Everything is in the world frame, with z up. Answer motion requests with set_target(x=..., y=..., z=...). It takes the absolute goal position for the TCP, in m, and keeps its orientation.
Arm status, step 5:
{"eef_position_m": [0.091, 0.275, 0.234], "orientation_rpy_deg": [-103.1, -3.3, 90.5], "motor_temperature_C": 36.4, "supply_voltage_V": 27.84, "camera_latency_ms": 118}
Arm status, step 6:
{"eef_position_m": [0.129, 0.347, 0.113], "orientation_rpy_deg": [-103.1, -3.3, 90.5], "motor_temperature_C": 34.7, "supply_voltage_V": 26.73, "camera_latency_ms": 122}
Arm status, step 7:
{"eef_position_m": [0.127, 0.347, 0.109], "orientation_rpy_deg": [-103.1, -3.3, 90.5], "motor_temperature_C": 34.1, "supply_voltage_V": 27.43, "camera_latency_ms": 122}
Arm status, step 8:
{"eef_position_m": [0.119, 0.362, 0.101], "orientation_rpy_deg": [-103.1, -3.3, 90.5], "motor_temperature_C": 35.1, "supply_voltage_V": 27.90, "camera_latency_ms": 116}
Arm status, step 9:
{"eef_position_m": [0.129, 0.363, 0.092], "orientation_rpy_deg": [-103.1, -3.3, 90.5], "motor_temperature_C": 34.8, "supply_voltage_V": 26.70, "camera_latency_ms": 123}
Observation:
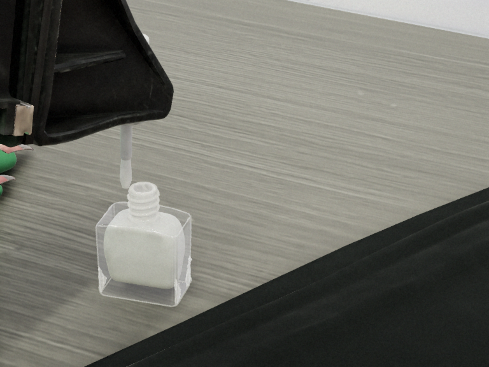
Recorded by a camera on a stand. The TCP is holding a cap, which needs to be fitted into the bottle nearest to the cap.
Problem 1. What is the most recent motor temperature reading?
34.8 C
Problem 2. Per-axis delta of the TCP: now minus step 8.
[0.010, 0.001, -0.009]
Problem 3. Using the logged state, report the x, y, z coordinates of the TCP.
[0.129, 0.363, 0.092]
